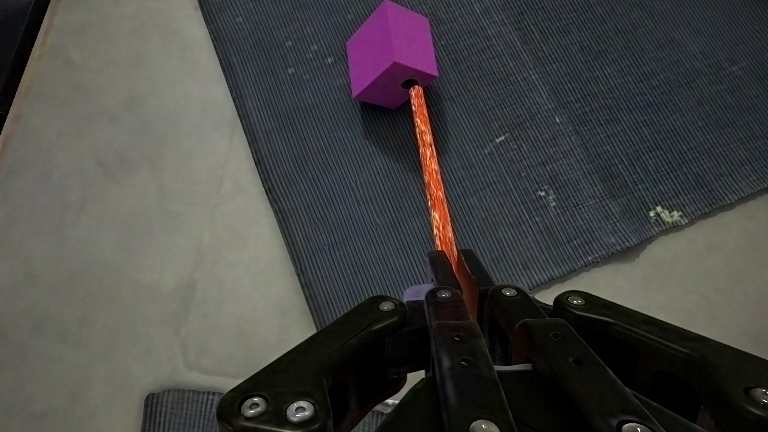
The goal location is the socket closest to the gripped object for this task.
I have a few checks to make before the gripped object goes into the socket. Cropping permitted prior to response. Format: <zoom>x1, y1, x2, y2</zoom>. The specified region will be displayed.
<zoom>360, 60, 460, 160</zoom>
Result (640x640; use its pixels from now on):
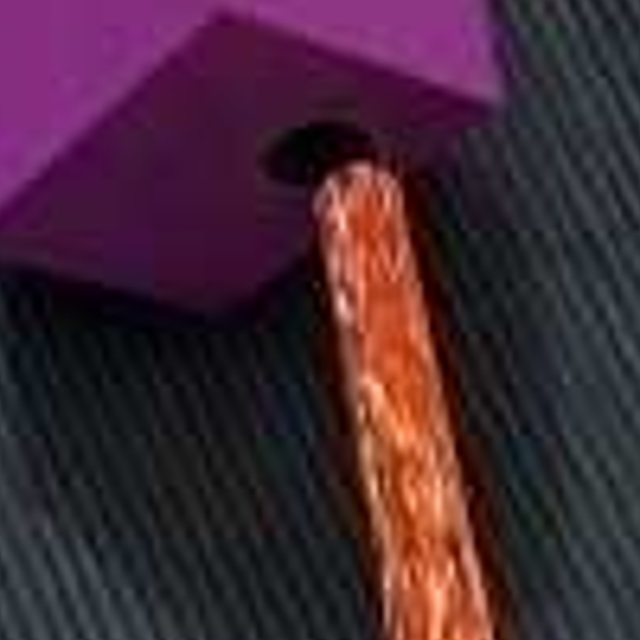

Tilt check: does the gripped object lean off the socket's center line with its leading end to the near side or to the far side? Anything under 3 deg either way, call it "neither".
far side

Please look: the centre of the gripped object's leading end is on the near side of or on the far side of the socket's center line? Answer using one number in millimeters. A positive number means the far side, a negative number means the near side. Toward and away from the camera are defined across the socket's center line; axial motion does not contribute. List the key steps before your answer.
Leading end at (357, 199), socket at (318, 155)
Gap along the axis ≈ 8.9 mm
Pushed straight in, it lands at (345, 121)
Its miss has a component of 28.2 px to the near side
Scale that way ≈ 5.16 px/mm
Offset = 28.2 / 5.16 = 5.5 mm
So: -5.5
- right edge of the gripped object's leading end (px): (399, 191)
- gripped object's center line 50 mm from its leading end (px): (416, 506)
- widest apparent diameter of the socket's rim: 119 px
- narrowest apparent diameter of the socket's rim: 63 px
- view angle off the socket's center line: 60 deg
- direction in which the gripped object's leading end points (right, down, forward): [-0.05, -0.75, 0.66]
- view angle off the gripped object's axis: 32 deg
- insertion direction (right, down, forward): [-0.12, -0.97, 0.23]
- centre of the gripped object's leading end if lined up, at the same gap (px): (330, 232)
